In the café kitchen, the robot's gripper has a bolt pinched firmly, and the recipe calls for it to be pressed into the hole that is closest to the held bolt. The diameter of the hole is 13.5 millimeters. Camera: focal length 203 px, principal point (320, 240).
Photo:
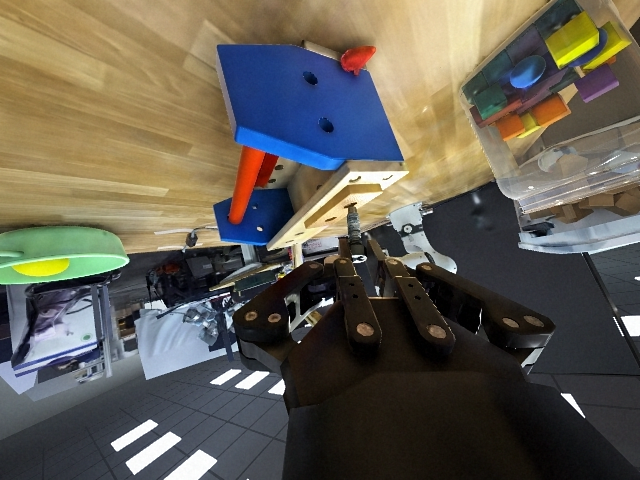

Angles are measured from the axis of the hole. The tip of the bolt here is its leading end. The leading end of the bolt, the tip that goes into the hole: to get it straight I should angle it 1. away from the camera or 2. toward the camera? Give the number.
2

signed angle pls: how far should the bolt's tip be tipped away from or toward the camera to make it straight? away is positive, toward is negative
-20°

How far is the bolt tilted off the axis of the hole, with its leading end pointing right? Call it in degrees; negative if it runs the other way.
11

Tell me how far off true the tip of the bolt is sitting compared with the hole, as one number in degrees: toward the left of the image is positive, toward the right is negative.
-11°

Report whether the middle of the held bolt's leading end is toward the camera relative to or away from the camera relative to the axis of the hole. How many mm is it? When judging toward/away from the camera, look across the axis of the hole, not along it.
Can't tell exactly from this view: somewhere between 8.0 mm toward and 7.0 mm away. A closer look or another angle would help.

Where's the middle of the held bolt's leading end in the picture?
(352, 208)

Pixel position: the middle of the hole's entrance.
(350, 205)

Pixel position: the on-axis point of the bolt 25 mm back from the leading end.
(354, 231)

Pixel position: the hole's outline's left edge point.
(343, 208)

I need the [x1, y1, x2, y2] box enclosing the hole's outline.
[343, 202, 357, 208]

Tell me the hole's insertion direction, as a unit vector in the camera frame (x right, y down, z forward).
[-0.29, -0.95, 0.15]

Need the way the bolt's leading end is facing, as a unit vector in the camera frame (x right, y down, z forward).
[-0.01, -0.91, 0.42]

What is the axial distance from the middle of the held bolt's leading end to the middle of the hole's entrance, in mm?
3.1 mm

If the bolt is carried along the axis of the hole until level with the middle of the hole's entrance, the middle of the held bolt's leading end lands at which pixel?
(351, 205)

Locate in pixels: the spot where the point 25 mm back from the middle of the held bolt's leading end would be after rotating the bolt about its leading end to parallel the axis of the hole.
(360, 233)
